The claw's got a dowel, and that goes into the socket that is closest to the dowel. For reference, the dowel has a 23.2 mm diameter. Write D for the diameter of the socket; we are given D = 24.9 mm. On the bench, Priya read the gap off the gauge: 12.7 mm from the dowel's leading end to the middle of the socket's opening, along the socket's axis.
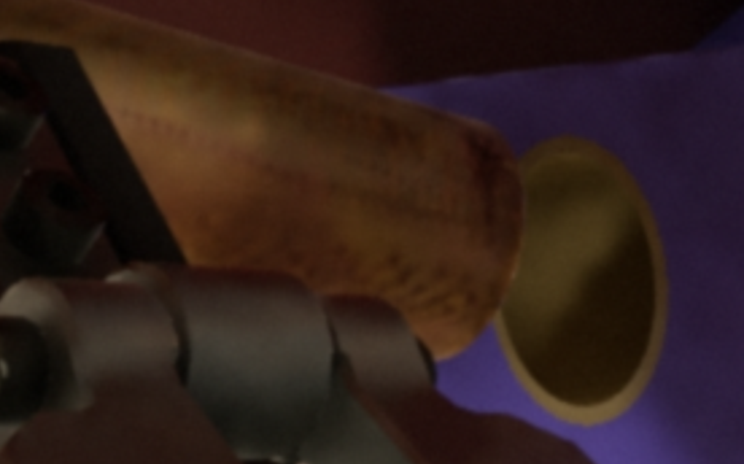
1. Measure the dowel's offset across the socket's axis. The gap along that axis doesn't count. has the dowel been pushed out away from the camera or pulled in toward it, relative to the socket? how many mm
pushed out away from the camera, 1 mm
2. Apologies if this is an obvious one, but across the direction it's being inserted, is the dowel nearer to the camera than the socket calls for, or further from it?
further
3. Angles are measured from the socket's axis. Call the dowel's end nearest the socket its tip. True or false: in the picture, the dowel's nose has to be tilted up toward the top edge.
True
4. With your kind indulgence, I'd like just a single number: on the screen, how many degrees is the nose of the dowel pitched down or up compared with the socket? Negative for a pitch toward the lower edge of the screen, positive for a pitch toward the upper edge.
-16°
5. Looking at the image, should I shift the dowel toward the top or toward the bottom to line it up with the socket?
Shift it toward the bottom of the image.
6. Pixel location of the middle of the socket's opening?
[571, 279]
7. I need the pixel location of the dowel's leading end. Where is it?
[457, 240]
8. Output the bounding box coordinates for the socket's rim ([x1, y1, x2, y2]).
[495, 153, 655, 405]
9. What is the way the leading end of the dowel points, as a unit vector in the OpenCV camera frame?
[0.81, 0.27, 0.51]
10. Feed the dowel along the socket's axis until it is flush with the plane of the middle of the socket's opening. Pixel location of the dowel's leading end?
[560, 232]
